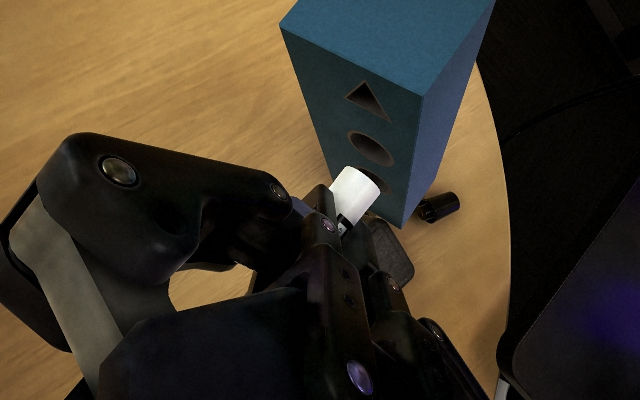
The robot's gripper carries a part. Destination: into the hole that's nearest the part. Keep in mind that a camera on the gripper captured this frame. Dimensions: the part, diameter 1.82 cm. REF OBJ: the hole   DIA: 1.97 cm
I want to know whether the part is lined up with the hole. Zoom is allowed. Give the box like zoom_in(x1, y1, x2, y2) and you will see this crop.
zoom_in(320, 110, 430, 220)
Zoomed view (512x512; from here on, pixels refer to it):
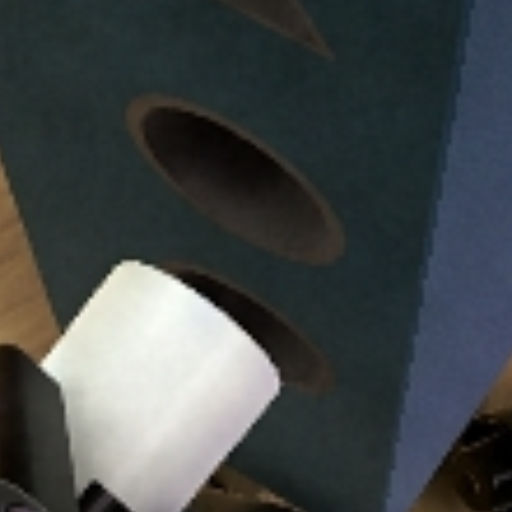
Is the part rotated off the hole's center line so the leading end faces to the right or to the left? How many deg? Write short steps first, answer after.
Leading end at (200, 325)
10 mm back along its center line: (131, 411)
If it were straight, that would be at (136, 414)
The difference has a component of 5.9 px to the left
At about 11.34 px/mm, that's 5.9 / 11.34 = 0.5 mm
Its back end leans asin(0.5 / 10) = 3° that way, so its leading end points to the right
=> 3 degrees right
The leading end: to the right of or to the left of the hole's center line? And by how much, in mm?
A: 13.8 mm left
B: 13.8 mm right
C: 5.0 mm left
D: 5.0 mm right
D
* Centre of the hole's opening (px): (233, 181)
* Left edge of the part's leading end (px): (120, 262)
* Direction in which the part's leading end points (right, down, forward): [0.62, -0.77, 0.13]
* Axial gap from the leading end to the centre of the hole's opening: 11.2 mm
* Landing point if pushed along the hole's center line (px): (269, 227)
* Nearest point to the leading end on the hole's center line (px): (162, 281)
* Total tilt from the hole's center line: 4 degrees
